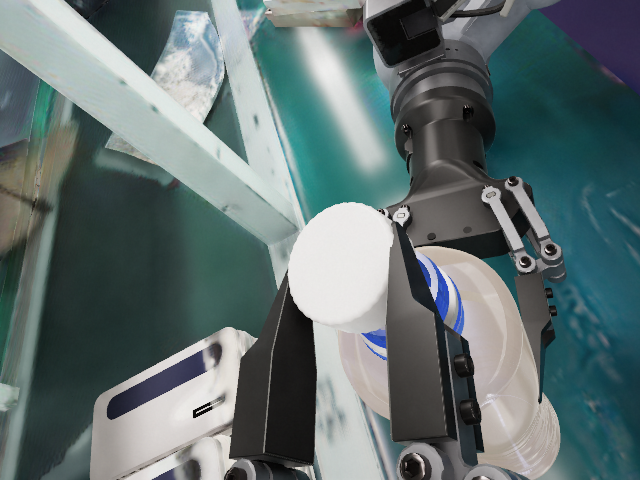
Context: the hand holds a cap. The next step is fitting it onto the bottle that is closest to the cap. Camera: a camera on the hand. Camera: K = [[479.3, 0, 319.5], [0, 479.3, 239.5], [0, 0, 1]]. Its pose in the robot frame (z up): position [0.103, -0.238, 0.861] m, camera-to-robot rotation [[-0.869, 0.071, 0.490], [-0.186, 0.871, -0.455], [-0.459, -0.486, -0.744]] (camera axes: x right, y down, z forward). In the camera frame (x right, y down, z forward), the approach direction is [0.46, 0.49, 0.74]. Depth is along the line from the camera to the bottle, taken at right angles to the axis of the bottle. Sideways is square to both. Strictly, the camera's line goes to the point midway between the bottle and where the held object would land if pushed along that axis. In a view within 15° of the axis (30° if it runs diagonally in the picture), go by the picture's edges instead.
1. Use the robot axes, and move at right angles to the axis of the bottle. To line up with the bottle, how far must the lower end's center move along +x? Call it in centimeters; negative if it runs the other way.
-0.69
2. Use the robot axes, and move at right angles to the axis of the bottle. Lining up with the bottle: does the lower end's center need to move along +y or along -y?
+y
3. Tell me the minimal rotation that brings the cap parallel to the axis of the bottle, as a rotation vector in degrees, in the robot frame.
[11, -6, 0]
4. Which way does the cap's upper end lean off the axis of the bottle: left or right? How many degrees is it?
12° left
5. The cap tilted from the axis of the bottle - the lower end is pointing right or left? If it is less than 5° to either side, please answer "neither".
right
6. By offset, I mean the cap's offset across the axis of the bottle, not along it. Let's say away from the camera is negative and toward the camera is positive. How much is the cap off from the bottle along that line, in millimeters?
-6.8 mm
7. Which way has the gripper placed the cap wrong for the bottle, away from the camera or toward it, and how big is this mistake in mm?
Away from the camera, 6.8 mm.
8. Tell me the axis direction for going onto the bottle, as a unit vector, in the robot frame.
[0.00, 0.00, -1.00]
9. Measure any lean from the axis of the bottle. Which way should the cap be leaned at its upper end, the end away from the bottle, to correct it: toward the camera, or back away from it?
Back away from it
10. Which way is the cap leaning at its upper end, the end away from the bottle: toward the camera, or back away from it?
Toward the camera
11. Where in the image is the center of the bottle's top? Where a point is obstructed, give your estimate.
[389, 289]
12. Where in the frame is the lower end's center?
[363, 274]
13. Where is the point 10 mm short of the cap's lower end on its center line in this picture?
[345, 265]
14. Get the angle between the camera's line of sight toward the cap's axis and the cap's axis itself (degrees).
34
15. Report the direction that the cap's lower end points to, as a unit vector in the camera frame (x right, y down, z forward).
[0.58, 0.31, 0.76]
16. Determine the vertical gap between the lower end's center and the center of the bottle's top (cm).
0.59
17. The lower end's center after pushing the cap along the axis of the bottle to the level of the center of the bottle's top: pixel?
[370, 282]
